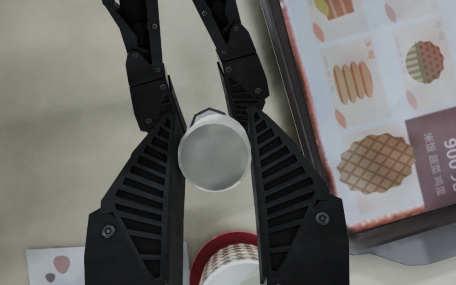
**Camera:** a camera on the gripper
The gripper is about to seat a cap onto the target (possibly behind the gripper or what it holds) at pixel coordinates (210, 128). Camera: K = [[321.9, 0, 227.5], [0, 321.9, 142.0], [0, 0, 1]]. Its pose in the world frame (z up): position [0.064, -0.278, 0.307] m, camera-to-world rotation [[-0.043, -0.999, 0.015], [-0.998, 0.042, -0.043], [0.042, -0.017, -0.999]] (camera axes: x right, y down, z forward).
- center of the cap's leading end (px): (217, 145)
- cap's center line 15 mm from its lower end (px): (215, 151)
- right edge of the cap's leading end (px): (249, 146)
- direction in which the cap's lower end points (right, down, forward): [0.02, -0.17, 0.99]
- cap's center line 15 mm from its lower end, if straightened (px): (217, 145)
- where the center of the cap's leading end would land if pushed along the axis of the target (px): (216, 146)
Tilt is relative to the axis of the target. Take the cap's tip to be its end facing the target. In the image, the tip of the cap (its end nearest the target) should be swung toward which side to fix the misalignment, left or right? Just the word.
left
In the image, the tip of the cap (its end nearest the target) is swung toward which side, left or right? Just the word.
right
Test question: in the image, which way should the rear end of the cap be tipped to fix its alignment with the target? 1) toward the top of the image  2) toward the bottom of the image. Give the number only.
1
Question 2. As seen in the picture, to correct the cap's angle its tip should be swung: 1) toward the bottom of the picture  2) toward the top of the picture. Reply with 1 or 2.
1
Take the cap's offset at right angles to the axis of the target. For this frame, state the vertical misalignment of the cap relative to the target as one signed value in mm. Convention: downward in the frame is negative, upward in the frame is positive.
-10.1 mm
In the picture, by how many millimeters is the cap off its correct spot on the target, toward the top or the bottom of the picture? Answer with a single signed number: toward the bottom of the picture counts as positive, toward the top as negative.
+10.1 mm
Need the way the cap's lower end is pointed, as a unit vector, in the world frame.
[0.19, -0.07, -0.98]
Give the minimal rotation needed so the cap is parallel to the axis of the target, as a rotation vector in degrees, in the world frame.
[4, 11, 0]
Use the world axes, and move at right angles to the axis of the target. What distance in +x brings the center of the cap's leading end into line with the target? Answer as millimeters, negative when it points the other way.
10.3
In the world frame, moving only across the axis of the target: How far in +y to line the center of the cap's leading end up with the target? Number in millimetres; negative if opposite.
3.3
